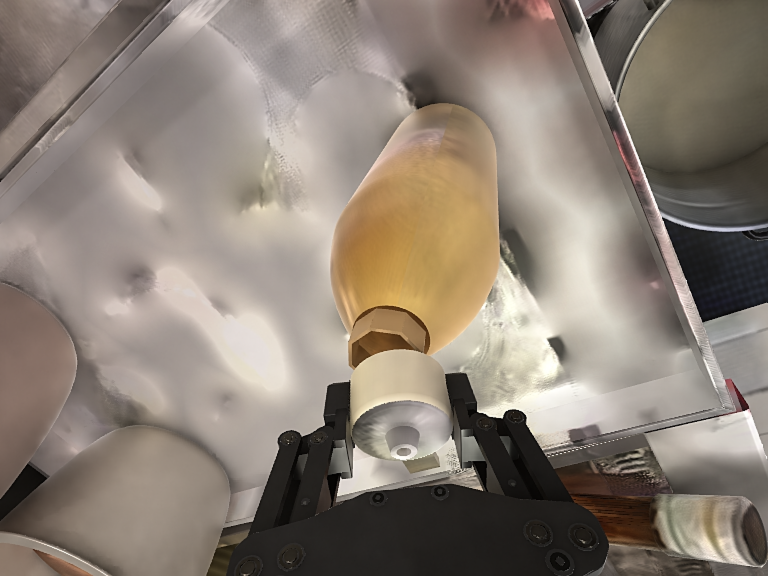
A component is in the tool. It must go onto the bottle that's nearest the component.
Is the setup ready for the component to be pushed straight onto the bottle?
Not yet. Swing the component's back end 13 deg left and 2 deg towards the camera, pivoting on its leading end. Move the component 7.0 mm left and 4.0 mm towards the camera. Then push it straight on.
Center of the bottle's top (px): (384,359)
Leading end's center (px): (397,381)
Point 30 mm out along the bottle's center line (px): (368,417)
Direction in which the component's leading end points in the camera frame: [-0.04, -0.60, 0.80]
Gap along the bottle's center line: 5.8 mm
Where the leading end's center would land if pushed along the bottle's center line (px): (399,370)
